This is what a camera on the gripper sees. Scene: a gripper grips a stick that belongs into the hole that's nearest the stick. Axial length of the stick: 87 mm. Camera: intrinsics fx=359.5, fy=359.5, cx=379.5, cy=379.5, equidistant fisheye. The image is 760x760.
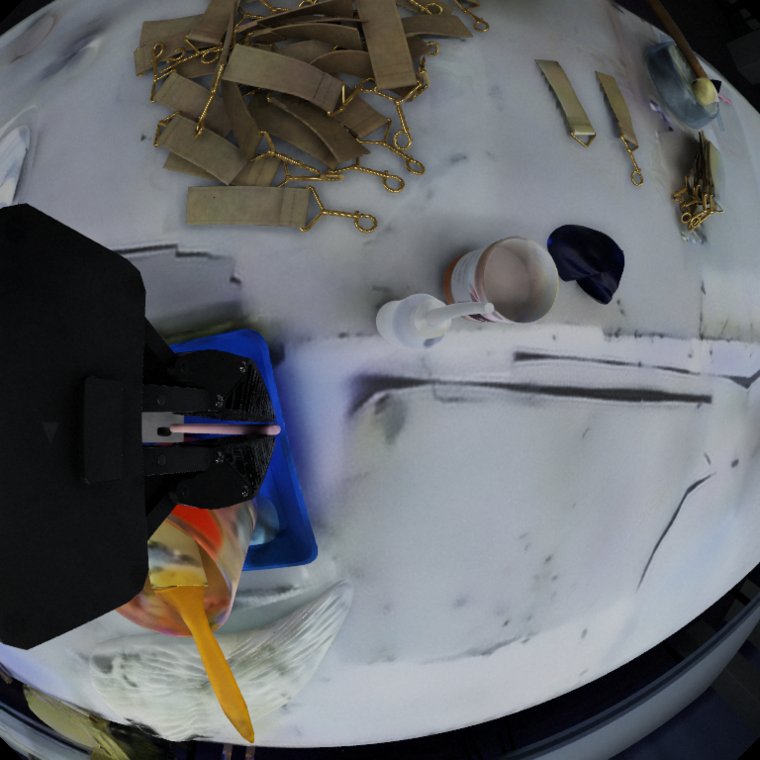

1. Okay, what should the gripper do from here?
Swing the stick's tail end 3° closer to the camera, pivoting on its leading end. Move the stick 0.003 m down in the image. Then slide it straight in.

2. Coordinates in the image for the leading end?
[175, 427]

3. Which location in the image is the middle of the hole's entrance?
[164, 431]

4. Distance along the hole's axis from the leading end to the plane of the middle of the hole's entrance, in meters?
0.015 m

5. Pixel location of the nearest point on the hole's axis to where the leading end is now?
[175, 432]

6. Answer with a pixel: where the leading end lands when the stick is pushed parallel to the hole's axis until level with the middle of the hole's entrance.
[164, 427]
